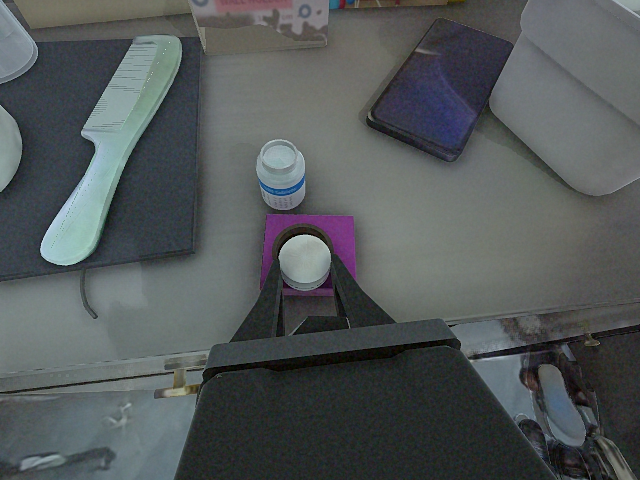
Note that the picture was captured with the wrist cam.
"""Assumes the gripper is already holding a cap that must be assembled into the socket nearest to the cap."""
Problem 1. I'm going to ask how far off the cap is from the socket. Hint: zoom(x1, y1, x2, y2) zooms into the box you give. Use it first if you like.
zoom(230, 170, 390, 330)
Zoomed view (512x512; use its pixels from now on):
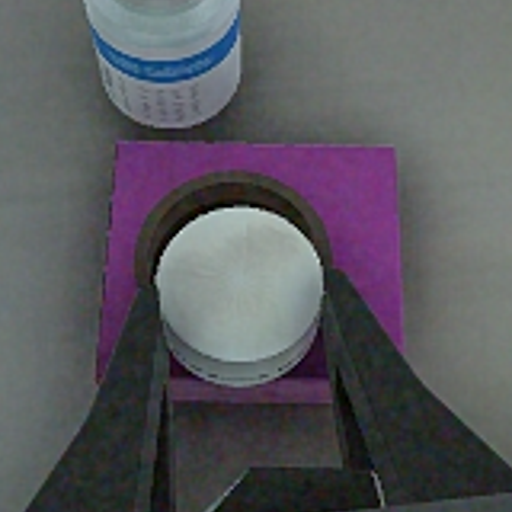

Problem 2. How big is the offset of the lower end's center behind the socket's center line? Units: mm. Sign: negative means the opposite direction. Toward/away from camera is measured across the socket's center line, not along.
-11.4

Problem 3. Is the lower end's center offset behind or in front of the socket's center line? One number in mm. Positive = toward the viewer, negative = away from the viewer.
+11.4

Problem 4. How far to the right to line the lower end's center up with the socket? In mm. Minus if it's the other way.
-0.7

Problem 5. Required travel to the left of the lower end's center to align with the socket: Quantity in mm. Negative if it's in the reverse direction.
+0.7
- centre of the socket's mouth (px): [233, 257]
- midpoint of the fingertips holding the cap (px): [242, 301]
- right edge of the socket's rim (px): [318, 253]
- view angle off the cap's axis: 20°
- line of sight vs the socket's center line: 23°
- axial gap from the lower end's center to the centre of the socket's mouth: 5.2 mm
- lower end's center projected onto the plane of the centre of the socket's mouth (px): [239, 317]
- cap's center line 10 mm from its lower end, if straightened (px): [238, 285]
